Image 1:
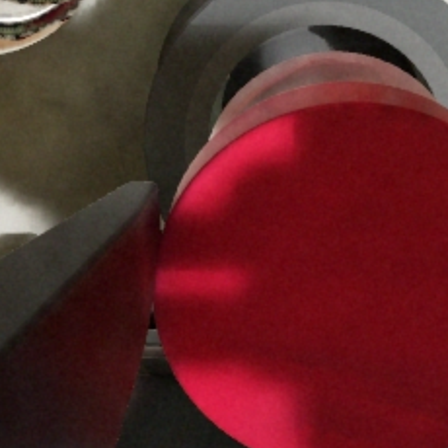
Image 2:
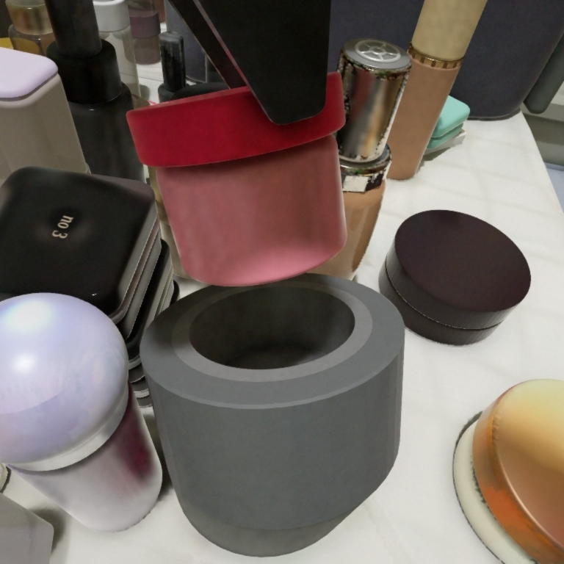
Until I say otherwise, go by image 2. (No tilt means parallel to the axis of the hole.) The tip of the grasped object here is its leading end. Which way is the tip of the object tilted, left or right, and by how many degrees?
Right, 5 degrees
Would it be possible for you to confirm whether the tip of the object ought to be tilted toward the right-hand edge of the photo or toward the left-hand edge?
It ought to be tilted toward the left-hand edge.
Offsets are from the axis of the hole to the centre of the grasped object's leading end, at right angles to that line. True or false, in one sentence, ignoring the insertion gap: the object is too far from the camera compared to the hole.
False, it is not too far from the camera.
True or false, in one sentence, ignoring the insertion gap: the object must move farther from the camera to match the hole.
True, it must move farther from the camera.
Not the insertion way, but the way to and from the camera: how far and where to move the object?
1 mm farther from the camera
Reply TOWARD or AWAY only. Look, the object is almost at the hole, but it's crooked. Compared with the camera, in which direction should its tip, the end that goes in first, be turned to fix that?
TOWARD
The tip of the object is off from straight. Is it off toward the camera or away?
away
